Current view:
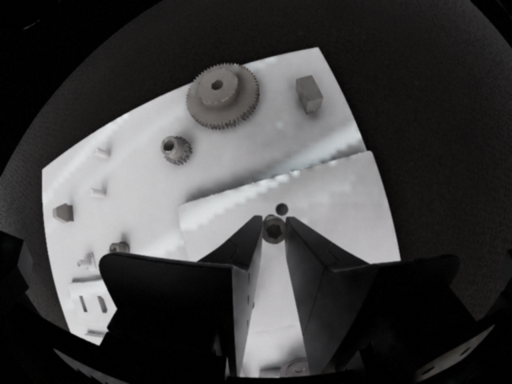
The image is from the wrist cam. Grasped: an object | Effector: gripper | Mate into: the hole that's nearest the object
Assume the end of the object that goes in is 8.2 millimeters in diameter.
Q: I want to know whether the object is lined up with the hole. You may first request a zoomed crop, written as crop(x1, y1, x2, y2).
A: crop(220, 160, 320, 260)
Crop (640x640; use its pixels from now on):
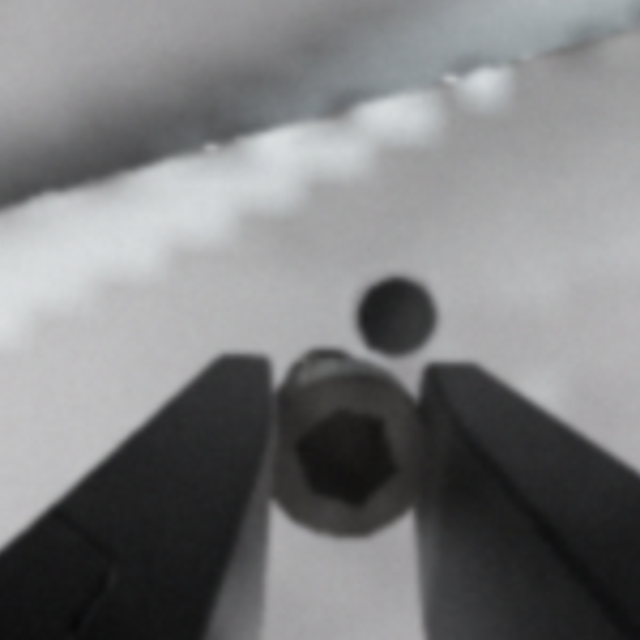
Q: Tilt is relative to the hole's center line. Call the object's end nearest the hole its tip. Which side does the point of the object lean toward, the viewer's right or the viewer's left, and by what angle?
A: The viewer's left, 7.2°
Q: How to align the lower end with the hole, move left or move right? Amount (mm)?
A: 6.2 mm right
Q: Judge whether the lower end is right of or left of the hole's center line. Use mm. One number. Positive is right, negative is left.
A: -6.2
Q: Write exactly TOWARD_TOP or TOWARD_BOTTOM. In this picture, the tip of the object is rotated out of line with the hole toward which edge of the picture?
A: TOWARD_TOP
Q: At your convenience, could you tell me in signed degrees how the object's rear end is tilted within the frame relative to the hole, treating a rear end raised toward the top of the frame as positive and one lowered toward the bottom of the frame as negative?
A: -9.0°
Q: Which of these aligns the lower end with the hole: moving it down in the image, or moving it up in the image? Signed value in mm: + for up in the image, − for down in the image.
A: 7.9
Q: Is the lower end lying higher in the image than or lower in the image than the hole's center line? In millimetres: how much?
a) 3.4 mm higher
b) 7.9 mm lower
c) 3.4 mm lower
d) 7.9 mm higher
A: b
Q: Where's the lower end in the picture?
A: (325, 390)
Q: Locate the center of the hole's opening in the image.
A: (394, 312)
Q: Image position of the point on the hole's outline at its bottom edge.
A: (394, 355)
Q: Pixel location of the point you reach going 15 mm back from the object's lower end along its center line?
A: (336, 422)
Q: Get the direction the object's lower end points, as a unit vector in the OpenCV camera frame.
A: [0.01, -0.04, 1.00]
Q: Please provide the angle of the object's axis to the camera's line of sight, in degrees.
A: 10.6
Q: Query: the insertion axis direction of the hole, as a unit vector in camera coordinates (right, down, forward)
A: [0.14, 0.11, 0.98]
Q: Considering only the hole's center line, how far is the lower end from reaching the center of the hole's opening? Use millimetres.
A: Unclear from nearly end-on: roughly 10 to 26 mm. A look from the side would settle it.
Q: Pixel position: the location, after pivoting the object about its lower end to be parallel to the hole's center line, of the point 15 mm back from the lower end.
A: (313, 394)
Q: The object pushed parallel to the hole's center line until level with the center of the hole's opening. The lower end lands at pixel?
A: (335, 388)
